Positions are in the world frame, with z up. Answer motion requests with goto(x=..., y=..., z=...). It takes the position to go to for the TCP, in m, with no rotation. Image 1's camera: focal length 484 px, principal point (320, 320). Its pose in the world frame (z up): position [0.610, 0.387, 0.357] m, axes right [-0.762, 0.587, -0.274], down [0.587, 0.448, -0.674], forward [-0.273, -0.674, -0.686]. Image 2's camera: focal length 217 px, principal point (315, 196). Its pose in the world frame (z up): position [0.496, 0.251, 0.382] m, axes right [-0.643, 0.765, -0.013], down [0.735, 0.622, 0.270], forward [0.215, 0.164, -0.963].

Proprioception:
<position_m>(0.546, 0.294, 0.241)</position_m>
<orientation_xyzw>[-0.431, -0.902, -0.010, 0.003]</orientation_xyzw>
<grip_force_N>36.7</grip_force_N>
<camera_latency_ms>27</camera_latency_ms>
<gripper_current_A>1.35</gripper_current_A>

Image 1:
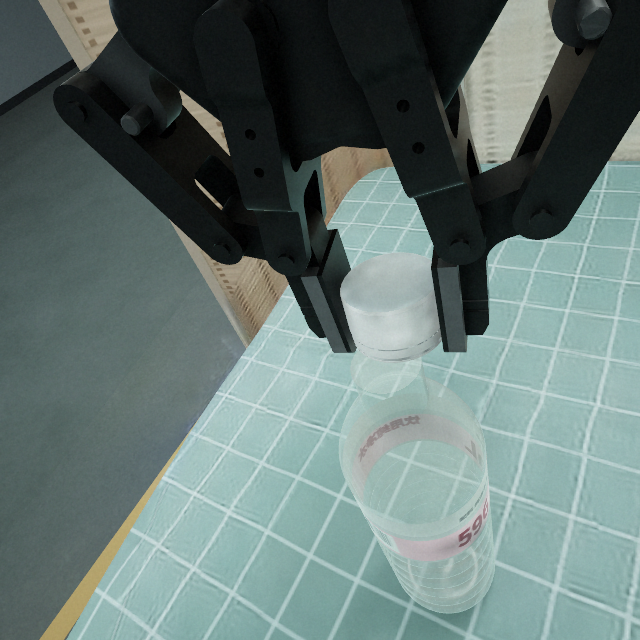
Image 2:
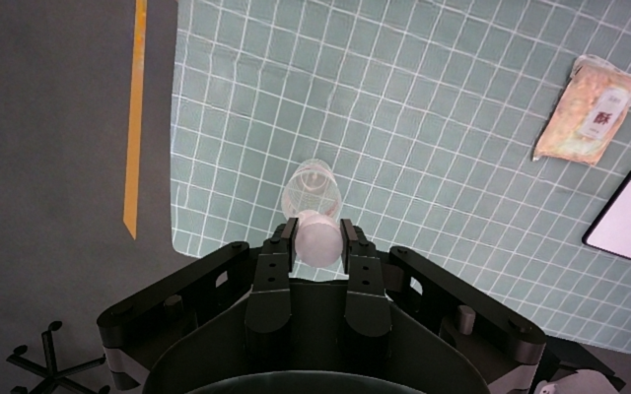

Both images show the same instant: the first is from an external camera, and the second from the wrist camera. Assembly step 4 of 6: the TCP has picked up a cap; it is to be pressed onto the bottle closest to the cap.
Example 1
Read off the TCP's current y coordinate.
0.294 m

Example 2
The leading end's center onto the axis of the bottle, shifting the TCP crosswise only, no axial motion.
goto(x=0.551, y=0.288, z=0.241)

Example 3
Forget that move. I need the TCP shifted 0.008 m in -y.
goto(x=0.546, y=0.286, z=0.241)
